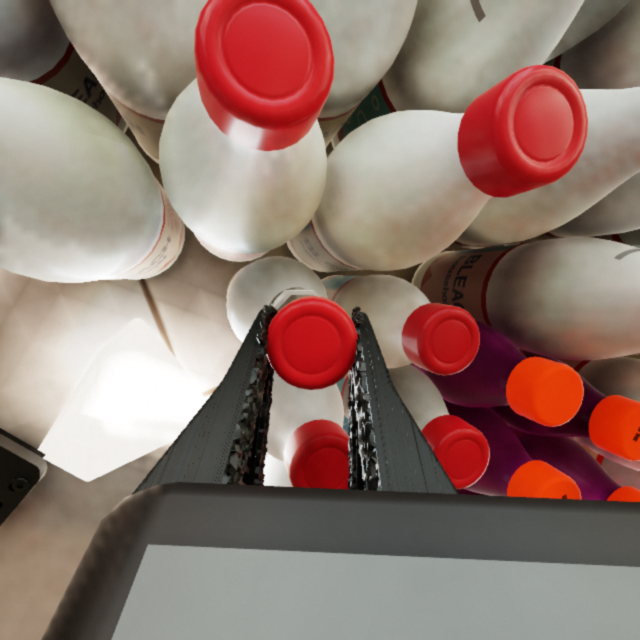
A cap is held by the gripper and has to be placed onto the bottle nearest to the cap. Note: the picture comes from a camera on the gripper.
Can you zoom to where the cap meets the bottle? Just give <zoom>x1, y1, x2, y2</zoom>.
<zoom>230, 260, 370, 400</zoom>
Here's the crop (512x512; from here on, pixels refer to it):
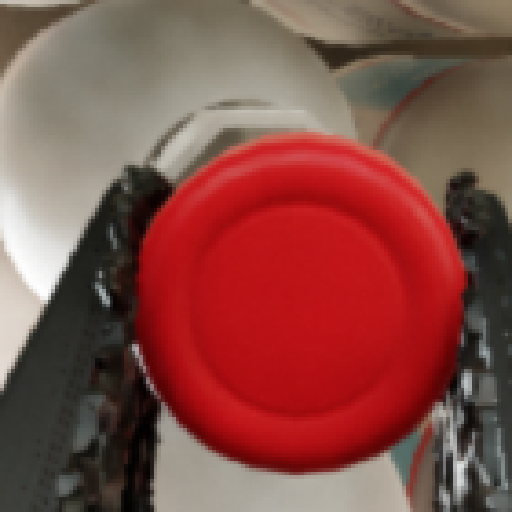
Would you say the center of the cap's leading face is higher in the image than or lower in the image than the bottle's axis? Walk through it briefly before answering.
Leading end at (302, 288), bottle at (265, 224)
Gap along the axis ≈ 10.8 mm
Pushed straight on, it lands at (278, 270)
Its miss has a component of 46.6 px toward the bottom of the picture
Scale that way ≈ 9.82 px/mm
Offset = 46.6 / 9.82 = 4.7 mm
Final answer: Lower
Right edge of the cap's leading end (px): (459, 287)
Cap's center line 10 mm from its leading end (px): (299, 304)
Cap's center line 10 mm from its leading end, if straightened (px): (328, 307)
